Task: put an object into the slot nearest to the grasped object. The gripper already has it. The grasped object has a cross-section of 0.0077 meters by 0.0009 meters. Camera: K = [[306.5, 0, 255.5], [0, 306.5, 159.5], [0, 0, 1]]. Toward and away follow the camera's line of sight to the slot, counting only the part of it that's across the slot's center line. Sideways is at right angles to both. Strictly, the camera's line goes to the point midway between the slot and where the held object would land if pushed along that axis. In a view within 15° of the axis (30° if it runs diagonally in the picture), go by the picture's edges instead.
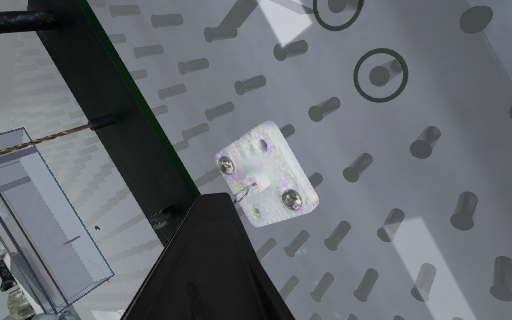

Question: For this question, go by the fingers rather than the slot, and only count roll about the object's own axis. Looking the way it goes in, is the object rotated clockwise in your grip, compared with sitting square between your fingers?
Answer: No

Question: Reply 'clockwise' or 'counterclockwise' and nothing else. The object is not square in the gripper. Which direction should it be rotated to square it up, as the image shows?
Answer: clockwise

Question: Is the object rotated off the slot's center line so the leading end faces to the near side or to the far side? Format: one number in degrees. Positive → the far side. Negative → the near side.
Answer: 0

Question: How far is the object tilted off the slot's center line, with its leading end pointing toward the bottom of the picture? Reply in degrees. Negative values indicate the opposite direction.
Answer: 0

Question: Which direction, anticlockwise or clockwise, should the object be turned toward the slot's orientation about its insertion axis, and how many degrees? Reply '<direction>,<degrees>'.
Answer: clockwise,30

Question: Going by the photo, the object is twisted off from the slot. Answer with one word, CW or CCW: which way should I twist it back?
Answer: CW
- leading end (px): (248, 190)
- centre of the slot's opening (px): (249, 187)
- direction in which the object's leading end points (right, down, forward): [0.61, -0.37, 0.70]
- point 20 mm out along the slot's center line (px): (215, 211)
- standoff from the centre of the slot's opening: 0.9 mm
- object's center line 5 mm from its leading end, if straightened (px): (241, 195)
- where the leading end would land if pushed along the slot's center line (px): (250, 189)
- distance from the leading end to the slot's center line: 0.7 mm
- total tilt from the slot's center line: 0 deg
